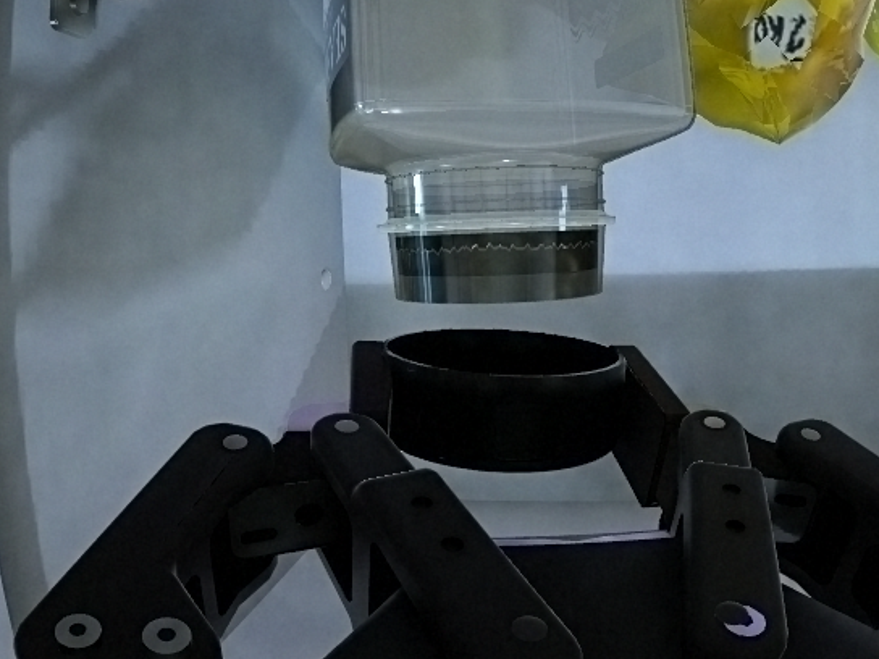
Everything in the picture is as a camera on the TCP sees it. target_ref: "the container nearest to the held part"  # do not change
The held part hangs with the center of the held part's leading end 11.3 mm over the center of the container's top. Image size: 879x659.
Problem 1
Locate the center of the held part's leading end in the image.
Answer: [503, 348]

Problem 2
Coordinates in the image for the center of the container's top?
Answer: [498, 294]

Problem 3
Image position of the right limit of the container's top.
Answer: [602, 290]

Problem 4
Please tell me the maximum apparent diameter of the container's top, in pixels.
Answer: 208

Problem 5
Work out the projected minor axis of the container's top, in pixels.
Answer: 17

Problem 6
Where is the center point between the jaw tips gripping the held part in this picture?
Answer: [494, 377]

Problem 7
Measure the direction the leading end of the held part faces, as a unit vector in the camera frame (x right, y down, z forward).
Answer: [0.03, -1.00, -0.08]

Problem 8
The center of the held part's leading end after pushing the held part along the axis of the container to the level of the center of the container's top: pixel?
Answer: [501, 298]

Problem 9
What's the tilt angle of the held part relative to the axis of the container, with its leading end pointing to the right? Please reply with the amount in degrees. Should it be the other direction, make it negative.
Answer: 5

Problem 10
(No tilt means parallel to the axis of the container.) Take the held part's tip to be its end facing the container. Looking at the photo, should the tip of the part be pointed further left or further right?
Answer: It should be pointed further left.

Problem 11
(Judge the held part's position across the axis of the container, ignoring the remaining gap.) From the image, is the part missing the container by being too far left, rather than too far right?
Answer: No

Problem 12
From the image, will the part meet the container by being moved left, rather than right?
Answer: Yes

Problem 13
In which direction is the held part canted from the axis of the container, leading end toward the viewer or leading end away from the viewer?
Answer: Toward

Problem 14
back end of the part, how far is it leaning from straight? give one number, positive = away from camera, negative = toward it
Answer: +2°

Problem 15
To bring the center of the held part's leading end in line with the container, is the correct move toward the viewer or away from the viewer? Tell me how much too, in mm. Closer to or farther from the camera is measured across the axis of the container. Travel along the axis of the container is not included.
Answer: Unclear from this view: somewhere between 3 mm toward and 17 mm away. A closer look or another angle would help.
